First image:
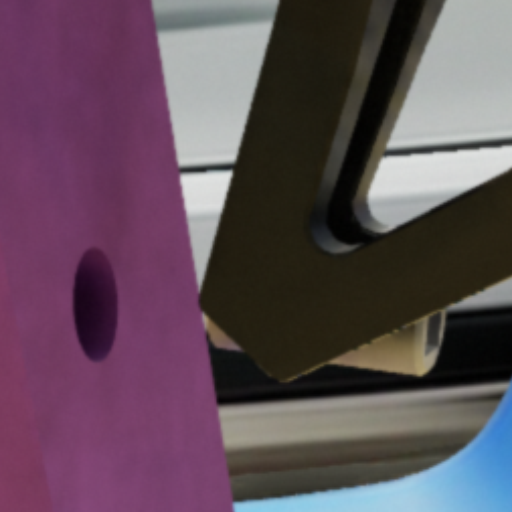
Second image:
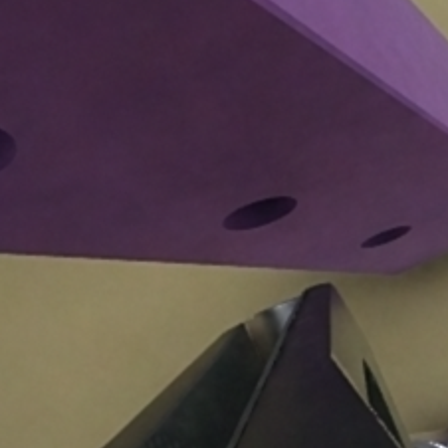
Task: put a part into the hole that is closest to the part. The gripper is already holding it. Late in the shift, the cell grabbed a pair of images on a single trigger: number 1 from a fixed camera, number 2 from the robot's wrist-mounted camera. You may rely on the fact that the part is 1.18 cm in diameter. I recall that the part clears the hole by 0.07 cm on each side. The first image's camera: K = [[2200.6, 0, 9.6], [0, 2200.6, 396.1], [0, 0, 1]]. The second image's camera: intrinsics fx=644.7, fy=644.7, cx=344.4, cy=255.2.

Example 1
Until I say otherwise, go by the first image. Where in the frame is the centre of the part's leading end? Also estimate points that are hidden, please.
[220, 294]
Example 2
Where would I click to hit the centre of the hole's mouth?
[96, 304]
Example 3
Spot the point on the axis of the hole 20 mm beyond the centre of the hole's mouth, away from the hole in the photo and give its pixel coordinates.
[262, 299]
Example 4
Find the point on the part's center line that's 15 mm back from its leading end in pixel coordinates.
[352, 311]
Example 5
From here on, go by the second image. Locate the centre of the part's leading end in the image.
[276, 306]
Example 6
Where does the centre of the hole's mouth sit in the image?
[260, 214]
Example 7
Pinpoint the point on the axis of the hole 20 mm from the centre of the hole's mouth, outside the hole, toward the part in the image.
[298, 325]
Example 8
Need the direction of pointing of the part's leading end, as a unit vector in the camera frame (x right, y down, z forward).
[-0.38, -0.92, 0.07]
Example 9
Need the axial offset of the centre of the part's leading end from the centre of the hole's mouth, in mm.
15.9
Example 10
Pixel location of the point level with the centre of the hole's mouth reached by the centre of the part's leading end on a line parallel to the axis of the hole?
[247, 217]
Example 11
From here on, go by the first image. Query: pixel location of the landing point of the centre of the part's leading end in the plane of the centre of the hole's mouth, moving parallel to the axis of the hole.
[88, 299]
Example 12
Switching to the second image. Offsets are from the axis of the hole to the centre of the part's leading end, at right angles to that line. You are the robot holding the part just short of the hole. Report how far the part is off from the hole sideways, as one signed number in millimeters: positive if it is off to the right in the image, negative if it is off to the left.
-2.3 mm
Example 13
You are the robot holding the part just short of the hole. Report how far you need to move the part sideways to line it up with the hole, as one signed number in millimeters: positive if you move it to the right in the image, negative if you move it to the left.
+2.3 mm
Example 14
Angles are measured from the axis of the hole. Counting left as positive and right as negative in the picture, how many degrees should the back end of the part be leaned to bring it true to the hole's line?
3.3°
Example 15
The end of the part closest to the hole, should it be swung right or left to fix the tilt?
It should be swung right.
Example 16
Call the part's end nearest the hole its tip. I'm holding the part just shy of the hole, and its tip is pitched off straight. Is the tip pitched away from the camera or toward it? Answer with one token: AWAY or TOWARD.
TOWARD
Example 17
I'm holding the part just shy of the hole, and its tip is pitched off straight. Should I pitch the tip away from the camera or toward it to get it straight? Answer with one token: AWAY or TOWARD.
AWAY
